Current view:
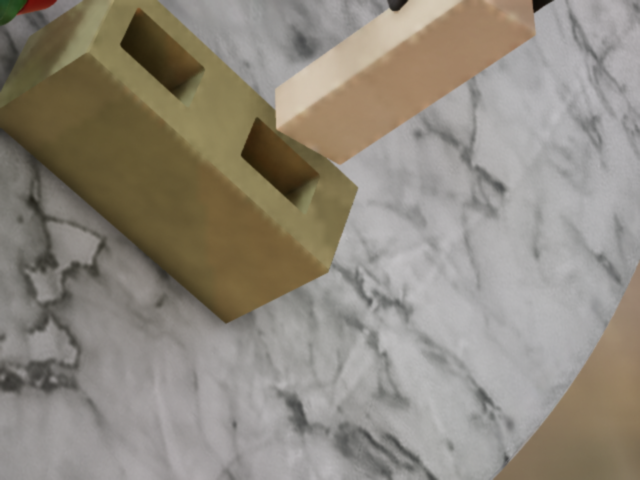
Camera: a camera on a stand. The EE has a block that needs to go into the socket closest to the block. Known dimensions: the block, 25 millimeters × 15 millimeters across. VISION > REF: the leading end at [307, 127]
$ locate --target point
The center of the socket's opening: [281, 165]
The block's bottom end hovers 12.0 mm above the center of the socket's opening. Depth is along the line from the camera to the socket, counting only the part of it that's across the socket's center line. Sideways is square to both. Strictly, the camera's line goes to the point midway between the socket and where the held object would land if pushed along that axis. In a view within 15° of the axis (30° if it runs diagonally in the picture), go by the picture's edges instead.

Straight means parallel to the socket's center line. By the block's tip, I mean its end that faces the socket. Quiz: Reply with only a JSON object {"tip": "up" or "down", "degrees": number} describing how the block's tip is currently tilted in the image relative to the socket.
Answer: {"tip": "down", "degrees": 4}
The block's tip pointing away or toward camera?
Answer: toward
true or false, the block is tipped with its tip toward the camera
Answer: true
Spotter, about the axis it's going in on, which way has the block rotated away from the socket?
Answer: Counterclockwise
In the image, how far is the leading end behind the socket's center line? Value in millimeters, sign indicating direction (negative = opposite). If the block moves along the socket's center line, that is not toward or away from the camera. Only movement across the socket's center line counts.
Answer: 3.6
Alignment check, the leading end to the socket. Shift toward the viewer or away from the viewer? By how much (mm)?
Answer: toward, 3.6 mm
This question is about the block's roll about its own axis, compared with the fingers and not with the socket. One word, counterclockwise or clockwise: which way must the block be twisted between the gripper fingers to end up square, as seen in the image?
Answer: clockwise
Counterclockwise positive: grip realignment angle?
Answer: -5°
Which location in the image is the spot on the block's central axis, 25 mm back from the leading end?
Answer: [369, 84]
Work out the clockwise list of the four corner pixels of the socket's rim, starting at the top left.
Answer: [256, 115], [320, 175], [305, 215], [240, 155]
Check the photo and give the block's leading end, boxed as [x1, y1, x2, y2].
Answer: [273, 88, 340, 166]
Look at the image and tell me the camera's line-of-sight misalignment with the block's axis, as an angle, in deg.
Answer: 56°
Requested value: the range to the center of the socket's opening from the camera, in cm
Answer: 68.3 cm
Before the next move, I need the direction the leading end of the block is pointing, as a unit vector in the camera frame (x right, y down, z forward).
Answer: [-0.69, 0.44, 0.57]
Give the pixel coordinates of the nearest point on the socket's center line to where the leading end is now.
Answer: [310, 149]
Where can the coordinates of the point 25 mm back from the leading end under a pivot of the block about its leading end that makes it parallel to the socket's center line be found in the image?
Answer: [369, 92]
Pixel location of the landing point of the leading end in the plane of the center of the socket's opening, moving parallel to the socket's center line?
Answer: [278, 144]
